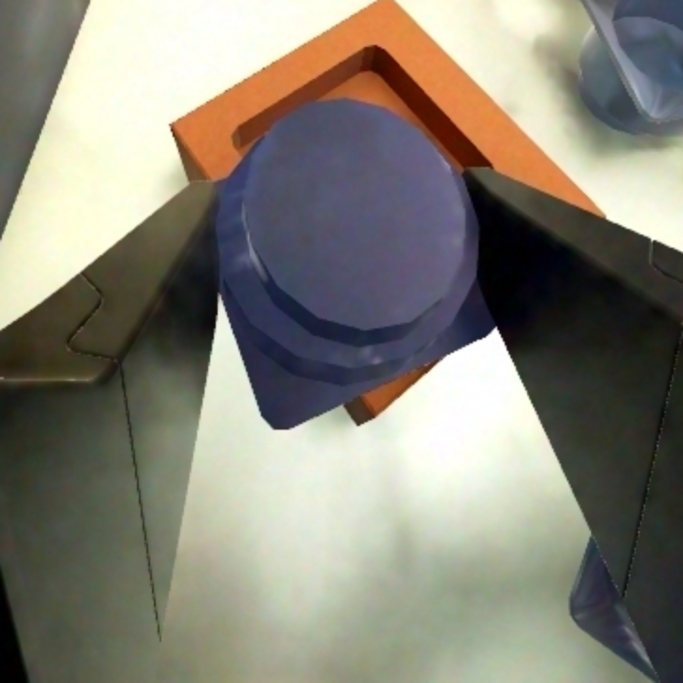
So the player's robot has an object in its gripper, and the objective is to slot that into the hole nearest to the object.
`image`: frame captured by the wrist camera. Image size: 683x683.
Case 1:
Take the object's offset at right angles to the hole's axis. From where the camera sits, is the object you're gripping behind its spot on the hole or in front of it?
In front
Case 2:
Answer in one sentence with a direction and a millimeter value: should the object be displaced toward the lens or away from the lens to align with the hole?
It should be displaced 27.9 mm away from the lens.
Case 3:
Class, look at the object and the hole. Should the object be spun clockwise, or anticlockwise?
anticlockwise
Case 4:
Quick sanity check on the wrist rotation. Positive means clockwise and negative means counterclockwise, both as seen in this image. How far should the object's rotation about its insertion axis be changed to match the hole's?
-14°
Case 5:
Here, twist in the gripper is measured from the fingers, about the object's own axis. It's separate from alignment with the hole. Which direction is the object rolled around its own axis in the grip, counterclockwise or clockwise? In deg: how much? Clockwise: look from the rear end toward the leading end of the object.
19° counterclockwise
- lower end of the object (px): [338, 259]
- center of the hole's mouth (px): [363, 155]
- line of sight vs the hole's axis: 25°
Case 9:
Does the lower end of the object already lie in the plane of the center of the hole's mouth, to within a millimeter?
no
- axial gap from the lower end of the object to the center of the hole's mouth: 14.9 mm
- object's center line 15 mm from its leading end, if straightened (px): [345, 234]
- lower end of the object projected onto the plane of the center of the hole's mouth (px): [333, 280]
